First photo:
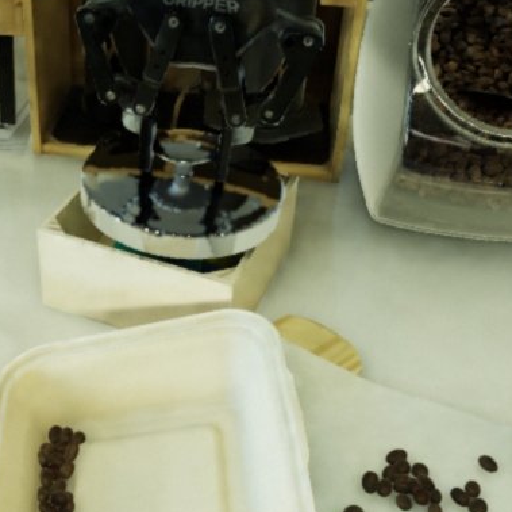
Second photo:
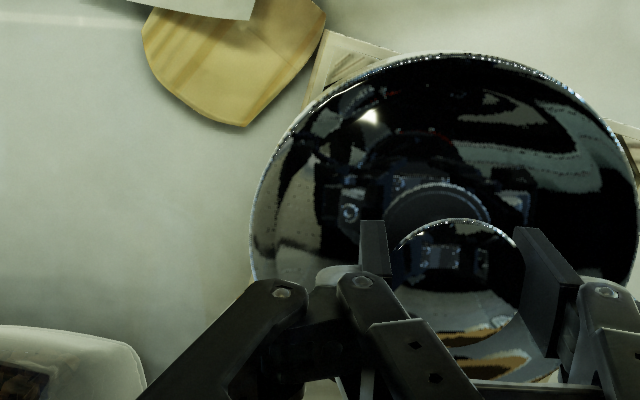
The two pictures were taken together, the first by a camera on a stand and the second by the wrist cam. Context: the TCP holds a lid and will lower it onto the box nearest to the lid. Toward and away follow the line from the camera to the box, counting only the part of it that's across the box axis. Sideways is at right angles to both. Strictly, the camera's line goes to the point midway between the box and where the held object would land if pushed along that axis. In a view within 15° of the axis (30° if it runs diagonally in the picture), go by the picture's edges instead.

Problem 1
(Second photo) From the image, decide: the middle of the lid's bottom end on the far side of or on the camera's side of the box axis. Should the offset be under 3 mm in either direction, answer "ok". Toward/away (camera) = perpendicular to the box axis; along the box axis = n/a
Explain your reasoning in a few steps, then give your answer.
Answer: The second photo: leading end at [432, 233], box at [439, 251]
The first photo: leading end at [180, 198], box at [172, 201]
Let g be the gap along the axis, d the offset away from the second photo's camera, and s the offset to the right in the second photo
s ≈ 1.2 mm
In the second photo it looks -6.9 mm out along the axis: 0.45 g + 0.89 d - 0.01 s = -6.9
In the first photo it looks 1.9 mm out along the axis: 0.83 g + 0.51 d - 0.24 s = 1.9
Solving: g = 10.7 mm, d = -13.2 mm
=> Camera's side
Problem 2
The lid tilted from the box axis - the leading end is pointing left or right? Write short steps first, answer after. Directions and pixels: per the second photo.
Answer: Leading end at [432, 233]
30 mm back along its center line: [447, 271]
If it were straight, that would be at [453, 269]
The difference has a component of 6.1 px left
At about 3.32 px/mm, that's 6.1 / 3.32 = 1.8 mm
Its tail end leans asin(1.8 / 30) = 3° that way, so its leading end points right
=> Right
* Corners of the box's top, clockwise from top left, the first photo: [124, 134], [299, 175], [234, 287], [36, 229]
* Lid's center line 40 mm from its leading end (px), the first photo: [186, 144]
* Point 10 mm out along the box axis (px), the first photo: [173, 188]
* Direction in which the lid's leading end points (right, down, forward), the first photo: [-0.04, 0.83, 0.55]
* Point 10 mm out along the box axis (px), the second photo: [445, 262]
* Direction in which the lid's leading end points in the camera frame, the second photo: [0.05, -0.33, 0.94]
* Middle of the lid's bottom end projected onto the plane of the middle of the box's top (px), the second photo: [426, 222]
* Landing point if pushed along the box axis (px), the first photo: [179, 212]
